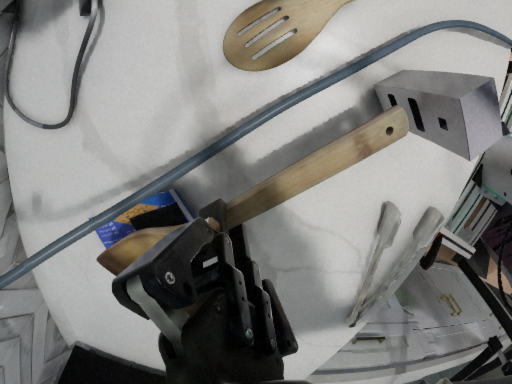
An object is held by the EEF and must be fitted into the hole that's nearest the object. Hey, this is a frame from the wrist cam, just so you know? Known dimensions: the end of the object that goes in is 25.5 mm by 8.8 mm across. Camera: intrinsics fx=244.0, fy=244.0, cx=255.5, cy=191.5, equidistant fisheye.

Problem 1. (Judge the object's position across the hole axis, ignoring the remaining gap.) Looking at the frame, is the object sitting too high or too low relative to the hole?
Too high
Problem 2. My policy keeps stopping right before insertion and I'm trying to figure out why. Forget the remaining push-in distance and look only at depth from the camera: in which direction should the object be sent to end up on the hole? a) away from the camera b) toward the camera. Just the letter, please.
a
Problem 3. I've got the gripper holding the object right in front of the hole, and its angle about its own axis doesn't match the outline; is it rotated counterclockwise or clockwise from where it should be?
It's rotated 13° clockwise from where it should be.
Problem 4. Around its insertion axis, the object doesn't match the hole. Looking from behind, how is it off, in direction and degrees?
Clockwise by 13°
